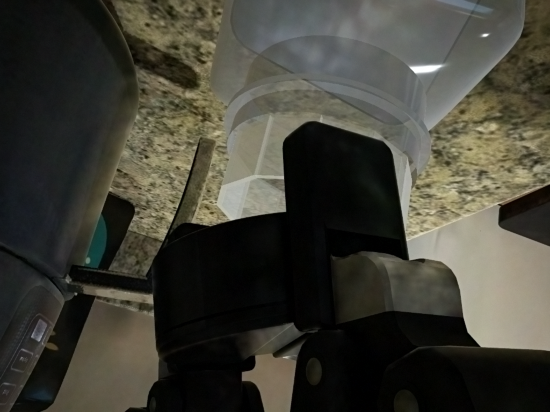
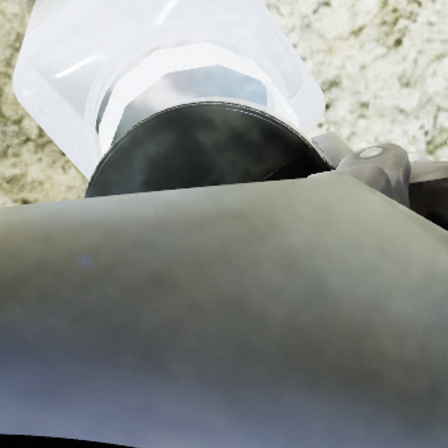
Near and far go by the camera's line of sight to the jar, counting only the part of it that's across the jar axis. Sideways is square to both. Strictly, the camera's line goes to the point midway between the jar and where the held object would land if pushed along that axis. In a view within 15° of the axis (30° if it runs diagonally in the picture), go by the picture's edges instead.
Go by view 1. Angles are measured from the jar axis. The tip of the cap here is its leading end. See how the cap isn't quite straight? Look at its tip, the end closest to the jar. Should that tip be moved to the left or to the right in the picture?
Right
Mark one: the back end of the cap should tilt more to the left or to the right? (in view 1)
left
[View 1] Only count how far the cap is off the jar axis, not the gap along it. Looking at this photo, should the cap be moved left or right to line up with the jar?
It should be moved right.
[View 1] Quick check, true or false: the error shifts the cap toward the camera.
True
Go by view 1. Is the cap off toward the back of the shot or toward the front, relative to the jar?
Toward the front
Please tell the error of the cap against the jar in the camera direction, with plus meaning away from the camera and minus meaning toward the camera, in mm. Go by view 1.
-6.2 mm
